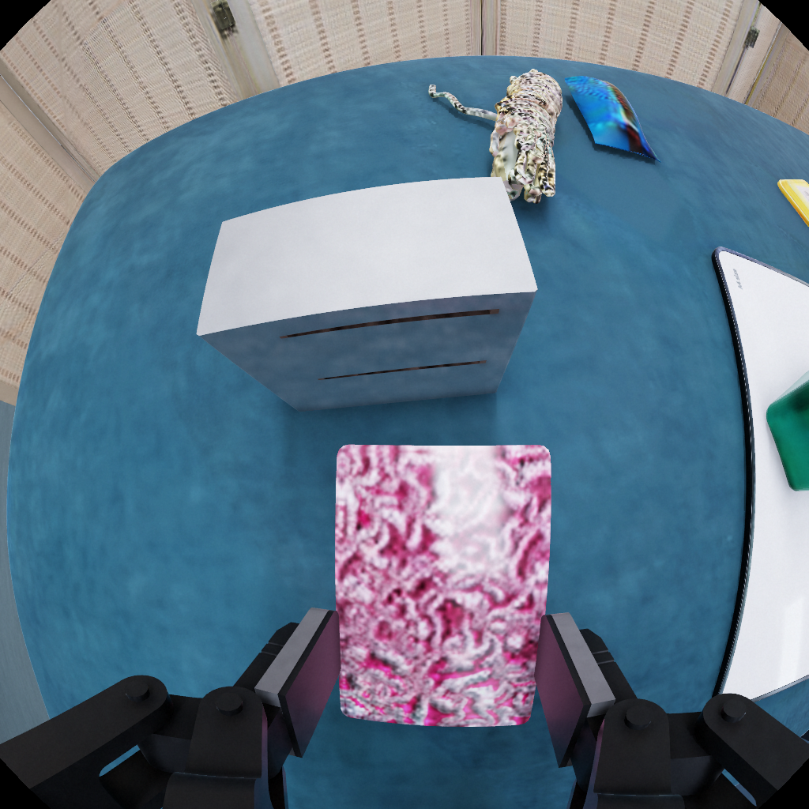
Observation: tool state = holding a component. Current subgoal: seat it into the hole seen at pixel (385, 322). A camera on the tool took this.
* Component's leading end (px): (444, 445)
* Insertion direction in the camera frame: [-0.07, -0.96, 0.29]
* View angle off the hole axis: 60°
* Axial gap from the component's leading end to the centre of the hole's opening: 34.1 mm
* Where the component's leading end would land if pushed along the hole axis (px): (431, 327)
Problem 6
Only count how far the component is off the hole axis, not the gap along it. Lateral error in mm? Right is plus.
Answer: 12.8 mm
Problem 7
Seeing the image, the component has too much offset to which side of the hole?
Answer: The right
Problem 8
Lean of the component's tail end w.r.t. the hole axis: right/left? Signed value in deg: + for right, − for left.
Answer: -5
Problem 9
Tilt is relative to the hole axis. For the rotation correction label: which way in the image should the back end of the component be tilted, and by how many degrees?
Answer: Right, 5°
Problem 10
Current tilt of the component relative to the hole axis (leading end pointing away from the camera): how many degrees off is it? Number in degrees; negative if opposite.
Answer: -7
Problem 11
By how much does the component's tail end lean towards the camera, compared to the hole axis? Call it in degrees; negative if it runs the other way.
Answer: -7
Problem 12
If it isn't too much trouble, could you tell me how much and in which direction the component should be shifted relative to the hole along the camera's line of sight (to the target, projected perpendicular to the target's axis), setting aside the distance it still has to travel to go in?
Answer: 5.4 mm toward the camera
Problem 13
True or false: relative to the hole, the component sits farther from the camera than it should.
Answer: True
